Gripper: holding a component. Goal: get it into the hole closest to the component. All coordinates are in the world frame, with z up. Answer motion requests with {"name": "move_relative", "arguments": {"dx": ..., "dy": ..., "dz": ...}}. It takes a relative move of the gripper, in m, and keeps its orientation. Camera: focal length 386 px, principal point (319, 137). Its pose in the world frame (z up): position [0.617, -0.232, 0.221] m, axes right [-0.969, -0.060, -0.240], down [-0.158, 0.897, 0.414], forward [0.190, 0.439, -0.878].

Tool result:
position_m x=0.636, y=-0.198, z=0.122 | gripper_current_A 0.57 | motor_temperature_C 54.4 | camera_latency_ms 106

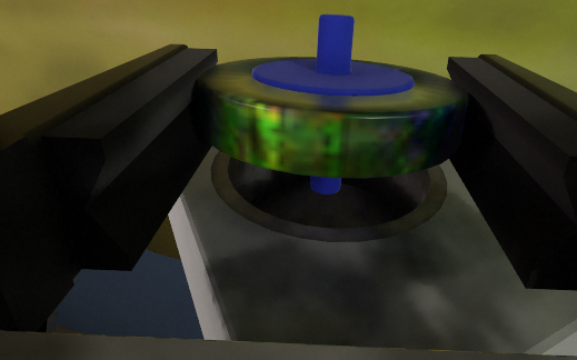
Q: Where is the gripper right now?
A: x=0.636, y=-0.198, z=0.122

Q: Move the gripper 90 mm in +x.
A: {"name": "move_relative", "arguments": {"dx": 0.090, "dy": 0.000, "dz": 0.000}}

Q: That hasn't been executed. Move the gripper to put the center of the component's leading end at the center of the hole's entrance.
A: {"name": "move_relative", "arguments": {"dx": 0.003, "dy": 0.004, "dz": -0.019}}
